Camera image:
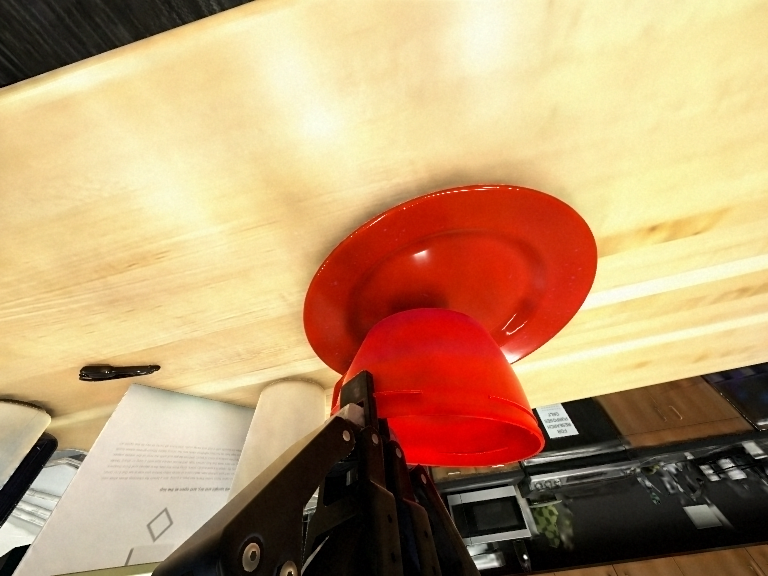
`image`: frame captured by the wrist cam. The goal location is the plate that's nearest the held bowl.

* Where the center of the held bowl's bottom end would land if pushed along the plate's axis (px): (420, 327)
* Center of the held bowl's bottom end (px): (424, 341)
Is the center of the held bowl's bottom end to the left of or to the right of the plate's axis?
Left
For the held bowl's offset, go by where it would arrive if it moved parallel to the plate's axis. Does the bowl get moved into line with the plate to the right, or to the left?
right
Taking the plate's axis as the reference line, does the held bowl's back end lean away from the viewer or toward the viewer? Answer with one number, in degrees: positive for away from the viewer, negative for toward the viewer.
0
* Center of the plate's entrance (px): (447, 323)
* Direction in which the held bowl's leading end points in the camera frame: [0.06, -0.73, 0.68]
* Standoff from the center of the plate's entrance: 15 mm
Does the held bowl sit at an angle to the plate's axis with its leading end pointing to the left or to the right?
Right
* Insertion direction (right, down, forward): [-0.11, -0.69, 0.72]
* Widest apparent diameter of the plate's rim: 291 px
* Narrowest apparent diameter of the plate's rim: 178 px
